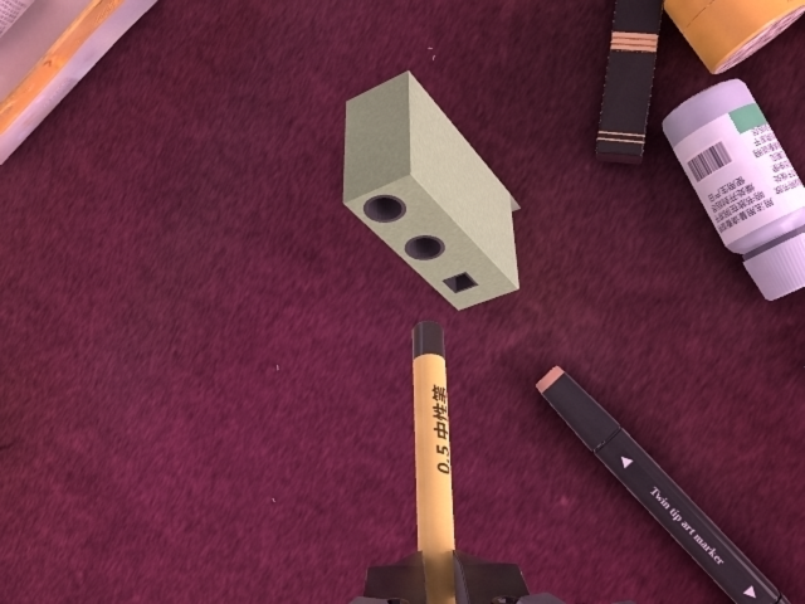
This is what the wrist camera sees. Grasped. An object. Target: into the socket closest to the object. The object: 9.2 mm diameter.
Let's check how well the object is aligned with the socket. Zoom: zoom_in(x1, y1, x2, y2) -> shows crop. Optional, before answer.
zoom_in(270, 150, 580, 460)
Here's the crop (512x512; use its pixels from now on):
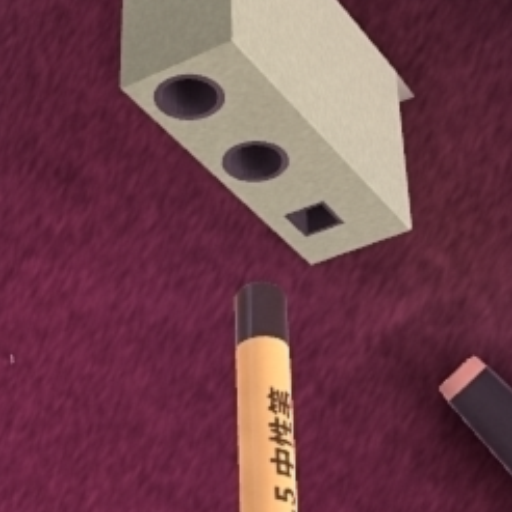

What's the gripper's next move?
Shift the object 0.41 cm away from the camera. Then push it straight in.
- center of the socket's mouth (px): (255, 161)
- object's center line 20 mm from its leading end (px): (264, 390)
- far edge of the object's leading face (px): (260, 307)
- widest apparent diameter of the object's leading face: 51 px
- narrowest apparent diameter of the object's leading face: 28 px
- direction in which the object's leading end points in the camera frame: [-0.02, -0.81, 0.58]

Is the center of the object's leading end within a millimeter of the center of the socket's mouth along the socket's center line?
no
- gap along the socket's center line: 3.28 cm
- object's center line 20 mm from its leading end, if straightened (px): (263, 392)
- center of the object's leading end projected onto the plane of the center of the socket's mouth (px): (255, 148)
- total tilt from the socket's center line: 2°
